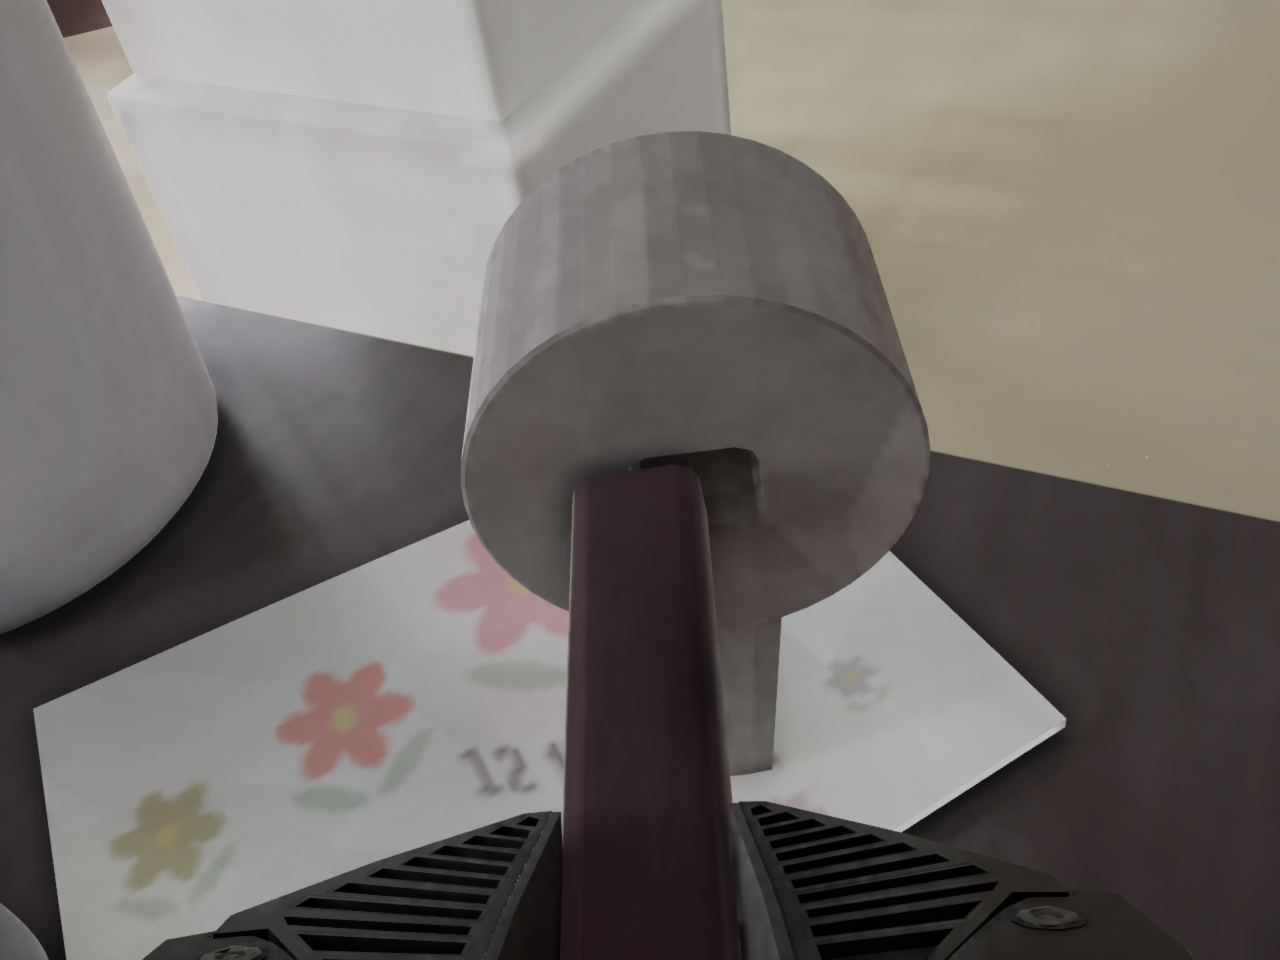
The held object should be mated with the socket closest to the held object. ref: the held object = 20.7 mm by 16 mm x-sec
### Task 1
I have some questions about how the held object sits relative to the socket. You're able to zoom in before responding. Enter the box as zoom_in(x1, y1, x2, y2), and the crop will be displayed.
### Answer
zoom_in(340, 370, 880, 910)
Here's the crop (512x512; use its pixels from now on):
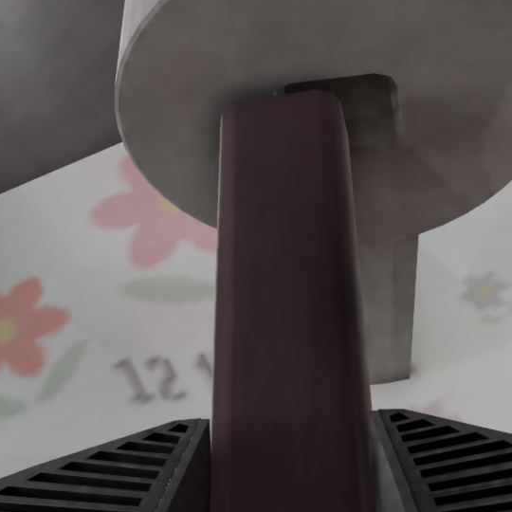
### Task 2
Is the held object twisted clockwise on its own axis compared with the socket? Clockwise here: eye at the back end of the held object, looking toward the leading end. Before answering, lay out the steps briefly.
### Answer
Across its leading end, its midline runs from (226, 137) to (344, 119)
Matched to the socket, that would run from (225, 135) to (344, 122)
So it's rolled about 3° anticlockwise
=> no
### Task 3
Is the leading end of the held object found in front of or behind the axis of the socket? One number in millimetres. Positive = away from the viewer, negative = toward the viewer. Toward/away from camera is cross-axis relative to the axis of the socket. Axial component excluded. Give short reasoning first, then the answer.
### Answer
Leading end at (285, 128), socket at (337, 114)
Gap along the axis ≈ 2.5 mm
Pushed straight in, it lands at (284, 118)
Its miss has a component of 0.5 px away from the viewer
Scale that way ≈ 4.08 px/mm
Offset = 0.5 / 4.08 = 0.1 mm
=> 0.1
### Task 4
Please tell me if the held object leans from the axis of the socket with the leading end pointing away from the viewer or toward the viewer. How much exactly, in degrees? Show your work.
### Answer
Leading end at (285, 128)
50 mm back along its center line: (292, 383)
If it were straight, that would be at (296, 385)
The difference has a component of 2.2 px toward the viewer
At about 3.87 px/mm, that's 2.2 / 3.87 = 0.6 mm
Its back end leans asin(0.6 / 50) = 1° that way, so its leading end points away from the viewer
=> away, 1°
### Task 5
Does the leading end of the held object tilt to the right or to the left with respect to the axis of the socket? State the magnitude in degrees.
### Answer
right, 1°
